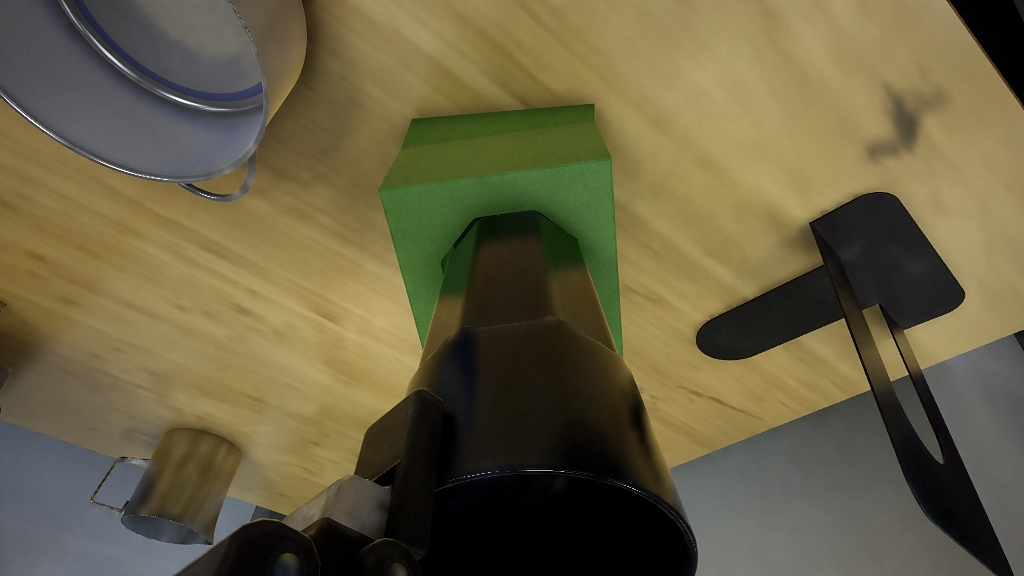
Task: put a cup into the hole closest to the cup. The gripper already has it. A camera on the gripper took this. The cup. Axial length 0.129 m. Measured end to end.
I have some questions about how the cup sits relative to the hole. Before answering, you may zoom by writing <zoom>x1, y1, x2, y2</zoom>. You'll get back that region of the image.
<zoom>200, 6, 770, 576</zoom>
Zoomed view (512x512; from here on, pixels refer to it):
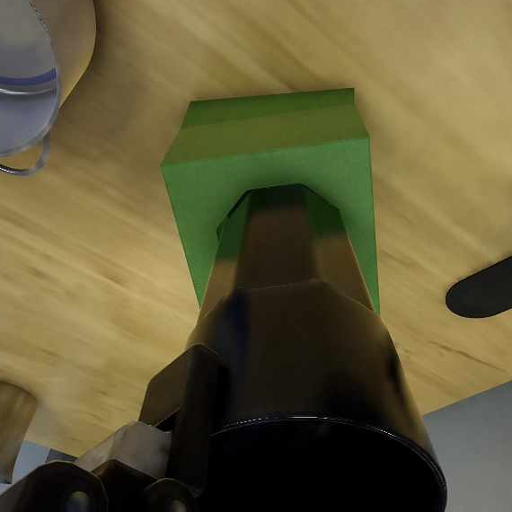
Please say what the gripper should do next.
Tilt the cup's tail end 4° towards the camera, pivoting on its leading end. Shift the cup 6.1 mm away from the camera. Then push it straight in.
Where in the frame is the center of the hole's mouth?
(283, 244)
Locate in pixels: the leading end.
(284, 236)
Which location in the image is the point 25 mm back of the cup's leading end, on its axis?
(285, 269)
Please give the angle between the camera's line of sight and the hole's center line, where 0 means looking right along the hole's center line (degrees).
30°
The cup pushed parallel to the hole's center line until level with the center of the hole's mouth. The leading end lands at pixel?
(284, 233)
